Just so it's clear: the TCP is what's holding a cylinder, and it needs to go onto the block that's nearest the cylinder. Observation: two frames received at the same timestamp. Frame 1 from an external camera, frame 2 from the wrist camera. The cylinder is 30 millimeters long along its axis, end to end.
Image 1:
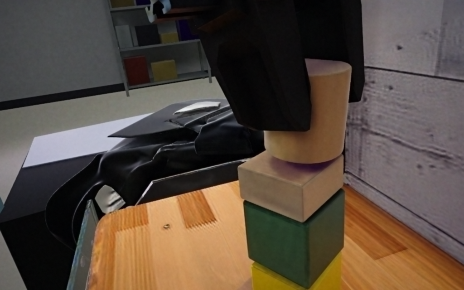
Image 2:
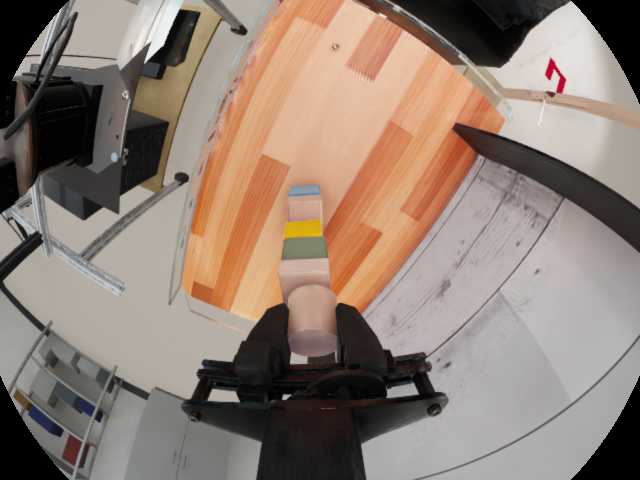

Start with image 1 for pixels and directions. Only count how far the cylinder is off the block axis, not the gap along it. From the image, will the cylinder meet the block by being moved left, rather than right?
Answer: Yes

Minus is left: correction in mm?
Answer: -5 mm

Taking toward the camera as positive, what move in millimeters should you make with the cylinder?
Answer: 2 mm

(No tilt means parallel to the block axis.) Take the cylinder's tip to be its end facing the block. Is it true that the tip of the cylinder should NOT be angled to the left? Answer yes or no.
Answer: yes

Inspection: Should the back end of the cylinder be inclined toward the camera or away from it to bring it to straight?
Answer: The back end should be inclined 2° away from the camera.
